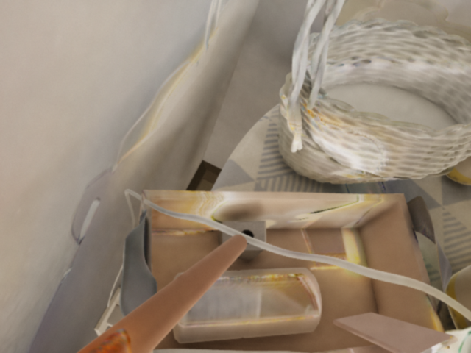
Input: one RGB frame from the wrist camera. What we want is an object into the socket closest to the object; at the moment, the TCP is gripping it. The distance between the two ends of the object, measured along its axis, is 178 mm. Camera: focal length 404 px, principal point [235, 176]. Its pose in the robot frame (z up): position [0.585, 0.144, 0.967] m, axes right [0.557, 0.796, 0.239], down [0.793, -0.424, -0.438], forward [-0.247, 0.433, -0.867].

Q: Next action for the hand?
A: Tilt the object's tail end 3° to the right and 4° toward the top of the picture, pivoting on its leading end. Move the object 0.45 cm to the left and 0.29 cm toward the bottom of the picture. Then slide it straight in.
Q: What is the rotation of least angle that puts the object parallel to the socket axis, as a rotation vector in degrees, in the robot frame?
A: [-5, -2, 0]
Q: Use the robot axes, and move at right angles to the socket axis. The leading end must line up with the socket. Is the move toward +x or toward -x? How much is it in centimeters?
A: -x, 0.02 cm
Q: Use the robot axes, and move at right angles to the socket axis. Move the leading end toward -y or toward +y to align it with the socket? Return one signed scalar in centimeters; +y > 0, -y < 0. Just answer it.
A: -0.47
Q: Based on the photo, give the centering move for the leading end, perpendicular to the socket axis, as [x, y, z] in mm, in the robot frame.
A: [-0.2, -4.7, -2.6]
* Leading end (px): [238, 243]
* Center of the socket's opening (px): [246, 236]
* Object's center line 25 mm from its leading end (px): [228, 252]
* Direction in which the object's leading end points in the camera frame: [0.18, 0.00, 0.98]
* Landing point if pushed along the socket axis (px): [252, 232]
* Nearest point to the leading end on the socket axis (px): [229, 248]
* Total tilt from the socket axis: 6°
